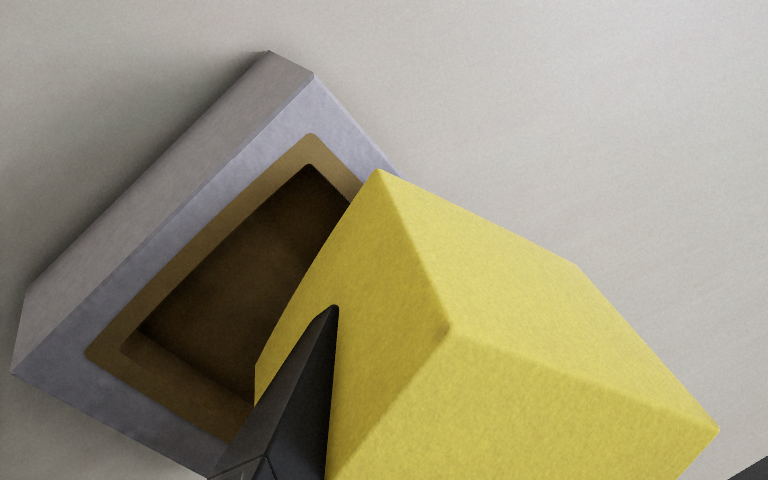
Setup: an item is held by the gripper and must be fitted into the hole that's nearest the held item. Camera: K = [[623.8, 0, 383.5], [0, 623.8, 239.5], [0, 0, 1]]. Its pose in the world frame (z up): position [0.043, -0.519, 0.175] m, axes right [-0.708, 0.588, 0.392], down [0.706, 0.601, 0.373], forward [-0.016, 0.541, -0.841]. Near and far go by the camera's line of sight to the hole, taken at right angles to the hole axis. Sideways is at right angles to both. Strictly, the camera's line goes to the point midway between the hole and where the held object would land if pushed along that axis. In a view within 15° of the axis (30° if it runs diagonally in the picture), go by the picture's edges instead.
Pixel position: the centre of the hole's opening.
[301, 326]

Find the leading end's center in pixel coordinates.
[416, 314]

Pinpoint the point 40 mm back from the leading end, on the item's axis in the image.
[461, 433]

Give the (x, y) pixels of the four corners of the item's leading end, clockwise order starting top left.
[370, 160], [579, 264], [449, 429], [248, 366]

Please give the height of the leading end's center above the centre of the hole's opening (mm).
11.2 mm

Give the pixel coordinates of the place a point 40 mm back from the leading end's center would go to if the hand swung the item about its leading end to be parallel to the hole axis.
[503, 410]

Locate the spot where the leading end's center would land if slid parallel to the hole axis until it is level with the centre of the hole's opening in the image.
[397, 294]

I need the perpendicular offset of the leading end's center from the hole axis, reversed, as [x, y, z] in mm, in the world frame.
[22.6, -14.4, 0.0]

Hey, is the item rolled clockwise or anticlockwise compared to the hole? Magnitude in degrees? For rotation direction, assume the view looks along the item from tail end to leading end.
Anticlockwise, 21°

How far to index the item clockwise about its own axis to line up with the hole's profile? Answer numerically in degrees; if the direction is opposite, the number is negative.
21

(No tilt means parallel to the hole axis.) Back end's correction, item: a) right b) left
a

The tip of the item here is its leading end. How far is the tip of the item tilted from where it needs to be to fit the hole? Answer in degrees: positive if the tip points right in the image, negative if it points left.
+14°

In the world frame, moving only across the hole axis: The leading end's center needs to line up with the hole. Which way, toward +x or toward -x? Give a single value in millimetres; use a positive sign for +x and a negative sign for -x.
22.6

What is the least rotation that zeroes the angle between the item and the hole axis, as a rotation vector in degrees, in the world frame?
[-4, -13, 0]

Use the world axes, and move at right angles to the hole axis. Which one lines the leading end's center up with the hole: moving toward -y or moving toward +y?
-y

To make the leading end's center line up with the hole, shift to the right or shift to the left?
Left

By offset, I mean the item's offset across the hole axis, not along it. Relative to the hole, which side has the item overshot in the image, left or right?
Right
